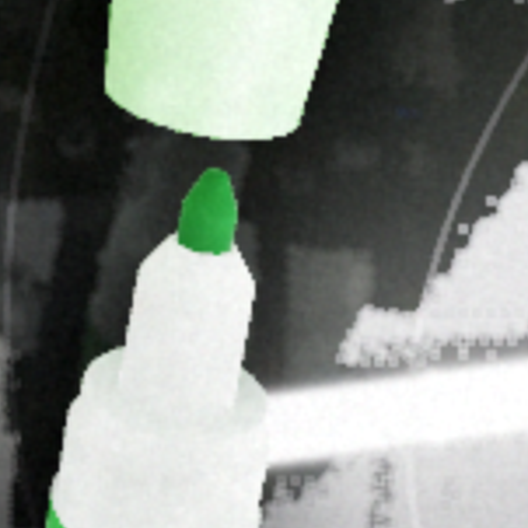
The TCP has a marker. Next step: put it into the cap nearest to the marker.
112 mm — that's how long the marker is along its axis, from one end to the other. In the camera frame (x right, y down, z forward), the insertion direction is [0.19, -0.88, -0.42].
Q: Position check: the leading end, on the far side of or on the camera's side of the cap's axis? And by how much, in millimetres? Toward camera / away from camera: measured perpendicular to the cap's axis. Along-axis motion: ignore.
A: Camera's side, 3.8 mm

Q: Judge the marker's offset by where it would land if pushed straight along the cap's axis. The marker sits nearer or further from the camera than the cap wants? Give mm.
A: Nearer, 3.8 mm.

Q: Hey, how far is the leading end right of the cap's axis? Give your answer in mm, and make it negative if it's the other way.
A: 2.1

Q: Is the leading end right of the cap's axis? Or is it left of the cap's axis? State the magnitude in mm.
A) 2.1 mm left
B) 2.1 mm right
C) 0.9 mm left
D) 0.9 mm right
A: B

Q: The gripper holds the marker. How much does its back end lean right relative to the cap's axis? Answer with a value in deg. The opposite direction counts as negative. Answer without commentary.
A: 1

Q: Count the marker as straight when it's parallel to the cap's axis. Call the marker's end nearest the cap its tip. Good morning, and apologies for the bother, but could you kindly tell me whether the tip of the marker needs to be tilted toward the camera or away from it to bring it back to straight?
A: Toward

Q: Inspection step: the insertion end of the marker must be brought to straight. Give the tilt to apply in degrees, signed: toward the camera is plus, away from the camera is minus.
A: 4°

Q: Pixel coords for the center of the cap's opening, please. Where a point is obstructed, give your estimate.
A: (202, 100)

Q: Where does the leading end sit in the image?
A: (216, 170)

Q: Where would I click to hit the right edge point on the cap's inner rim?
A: (290, 118)

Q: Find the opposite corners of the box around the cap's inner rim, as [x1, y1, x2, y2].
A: [114, 69, 290, 135]

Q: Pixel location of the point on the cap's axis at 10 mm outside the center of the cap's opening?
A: (180, 215)

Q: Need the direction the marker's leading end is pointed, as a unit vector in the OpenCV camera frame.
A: [0.18, -0.91, -0.36]

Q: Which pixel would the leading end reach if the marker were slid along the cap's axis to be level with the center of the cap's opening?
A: (226, 122)

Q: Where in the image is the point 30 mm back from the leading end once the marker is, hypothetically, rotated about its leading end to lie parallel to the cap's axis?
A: (153, 483)
